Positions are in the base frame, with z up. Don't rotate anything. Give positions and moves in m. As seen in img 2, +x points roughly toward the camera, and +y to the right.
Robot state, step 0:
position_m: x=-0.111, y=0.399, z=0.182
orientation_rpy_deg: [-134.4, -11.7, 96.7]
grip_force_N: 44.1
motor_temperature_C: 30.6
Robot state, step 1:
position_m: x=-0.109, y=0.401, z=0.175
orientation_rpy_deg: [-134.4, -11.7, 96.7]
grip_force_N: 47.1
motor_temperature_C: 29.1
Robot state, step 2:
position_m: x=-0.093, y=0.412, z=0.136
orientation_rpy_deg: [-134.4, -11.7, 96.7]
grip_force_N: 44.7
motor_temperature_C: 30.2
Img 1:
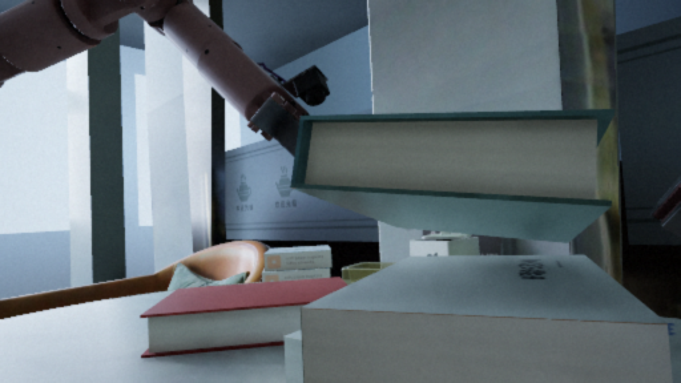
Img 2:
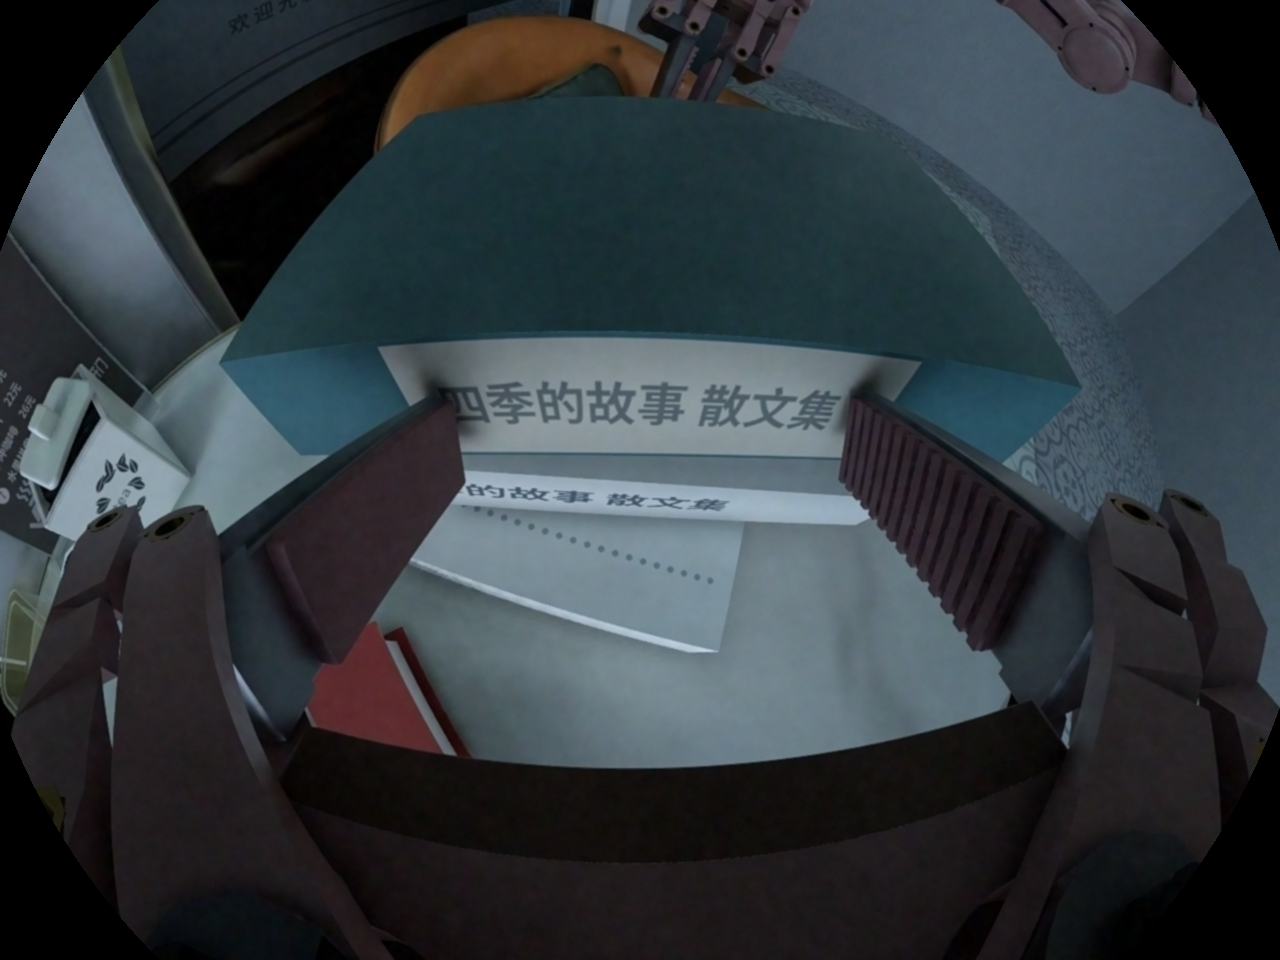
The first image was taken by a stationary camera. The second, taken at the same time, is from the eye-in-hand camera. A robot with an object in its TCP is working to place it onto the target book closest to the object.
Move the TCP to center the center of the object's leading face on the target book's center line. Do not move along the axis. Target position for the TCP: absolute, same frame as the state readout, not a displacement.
x=-0.105, y=0.412, z=0.136
